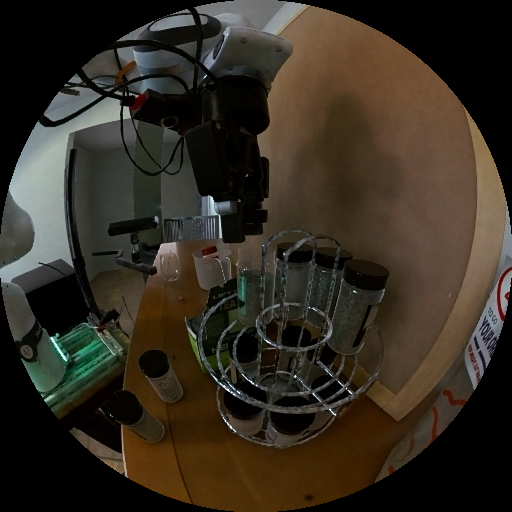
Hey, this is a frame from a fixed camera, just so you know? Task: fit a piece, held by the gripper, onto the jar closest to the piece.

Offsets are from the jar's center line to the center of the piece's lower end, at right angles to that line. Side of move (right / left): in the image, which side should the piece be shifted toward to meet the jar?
Right
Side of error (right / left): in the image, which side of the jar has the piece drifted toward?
Left
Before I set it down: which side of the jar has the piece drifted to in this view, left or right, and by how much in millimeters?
Left, 11 millimeters
